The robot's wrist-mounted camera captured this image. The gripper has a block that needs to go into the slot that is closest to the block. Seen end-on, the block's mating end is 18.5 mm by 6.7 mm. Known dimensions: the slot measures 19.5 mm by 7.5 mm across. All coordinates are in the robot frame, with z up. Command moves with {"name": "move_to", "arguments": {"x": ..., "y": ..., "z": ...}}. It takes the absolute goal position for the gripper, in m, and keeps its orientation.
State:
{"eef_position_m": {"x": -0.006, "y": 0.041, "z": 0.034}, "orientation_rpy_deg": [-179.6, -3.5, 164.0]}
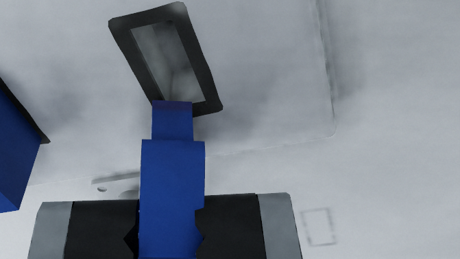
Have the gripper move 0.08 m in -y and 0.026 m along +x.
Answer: {"name": "move_to", "arguments": {"x": 0.020, "y": -0.039, "z": 0.034}}
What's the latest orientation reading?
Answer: [-179.6, -3.5, 164.0]
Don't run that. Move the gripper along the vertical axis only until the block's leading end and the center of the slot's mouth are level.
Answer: {"name": "move_to", "arguments": {"x": -0.006, "y": 0.041, "z": 0.031}}
